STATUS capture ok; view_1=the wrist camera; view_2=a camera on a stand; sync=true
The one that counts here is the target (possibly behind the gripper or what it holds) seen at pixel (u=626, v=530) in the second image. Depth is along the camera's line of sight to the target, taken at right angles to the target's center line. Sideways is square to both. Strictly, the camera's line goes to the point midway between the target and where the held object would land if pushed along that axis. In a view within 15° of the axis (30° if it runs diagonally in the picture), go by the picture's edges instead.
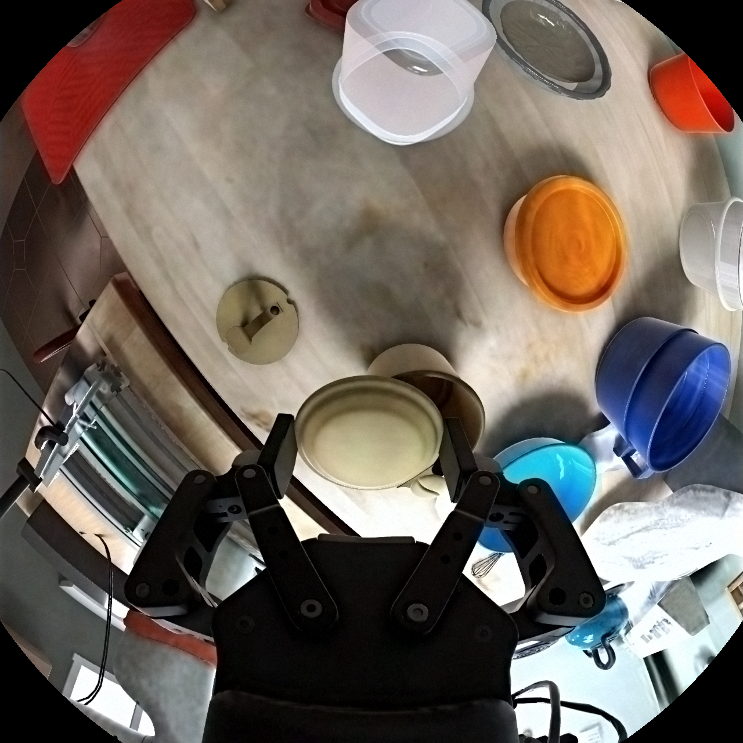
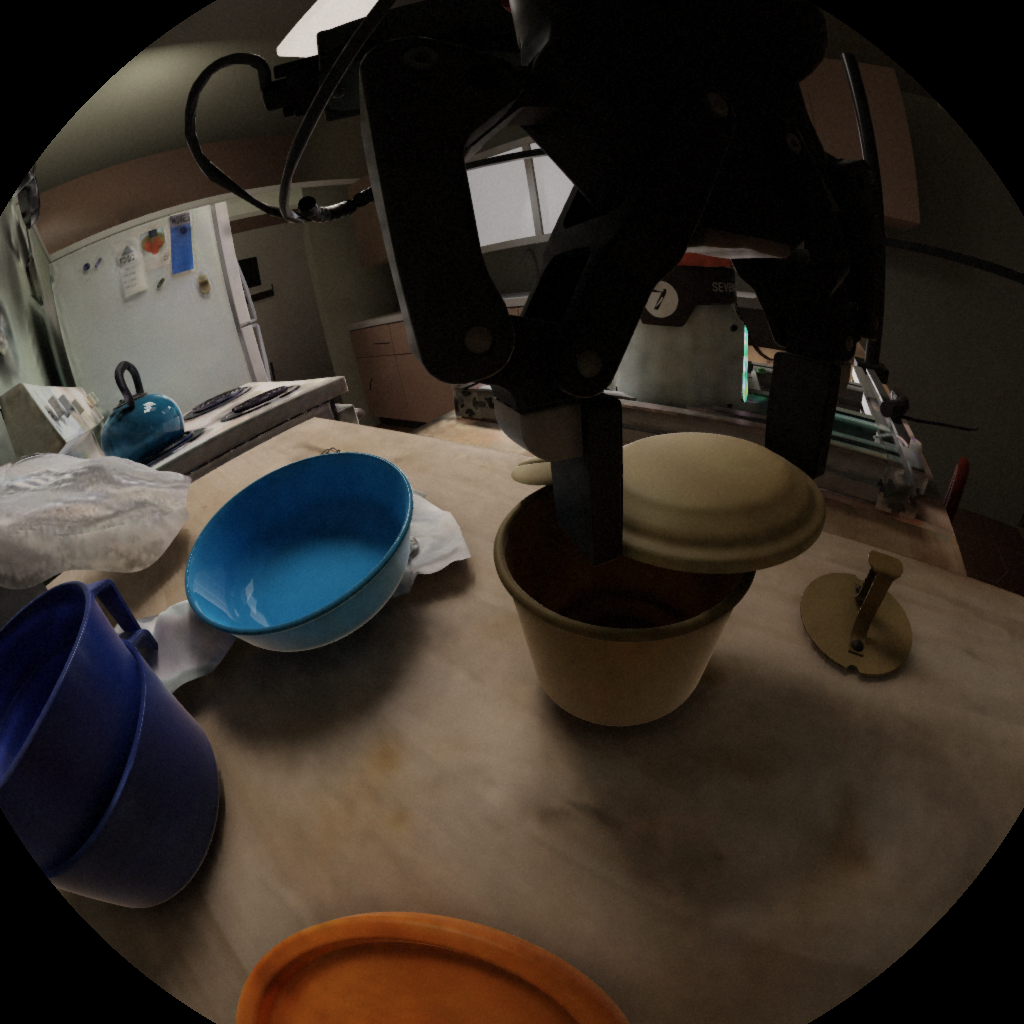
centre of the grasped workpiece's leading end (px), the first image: [368, 440]
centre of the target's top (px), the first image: [419, 434]
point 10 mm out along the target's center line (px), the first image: [422, 447]
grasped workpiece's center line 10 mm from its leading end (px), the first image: [368, 454]
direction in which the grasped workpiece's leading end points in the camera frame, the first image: [0.00, -0.50, 0.87]
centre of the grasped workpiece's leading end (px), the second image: [699, 492]
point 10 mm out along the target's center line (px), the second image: [627, 498]
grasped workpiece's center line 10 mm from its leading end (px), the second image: [700, 459]
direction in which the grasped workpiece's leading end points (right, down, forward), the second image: [0.16, 0.87, 0.47]
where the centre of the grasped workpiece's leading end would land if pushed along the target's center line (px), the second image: [697, 502]
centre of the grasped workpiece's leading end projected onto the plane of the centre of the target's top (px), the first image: [368, 435]

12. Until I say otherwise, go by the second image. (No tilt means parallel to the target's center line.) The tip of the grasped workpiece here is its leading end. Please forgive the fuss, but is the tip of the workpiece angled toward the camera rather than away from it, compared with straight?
Yes

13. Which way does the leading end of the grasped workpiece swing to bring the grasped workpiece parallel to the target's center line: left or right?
left

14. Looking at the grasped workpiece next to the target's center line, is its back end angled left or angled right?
left

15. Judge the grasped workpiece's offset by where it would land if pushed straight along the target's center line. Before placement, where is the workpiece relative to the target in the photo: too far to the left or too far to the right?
It's too far to the right.

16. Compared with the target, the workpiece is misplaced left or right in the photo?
Right

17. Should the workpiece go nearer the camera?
Yes

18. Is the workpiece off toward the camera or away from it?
away
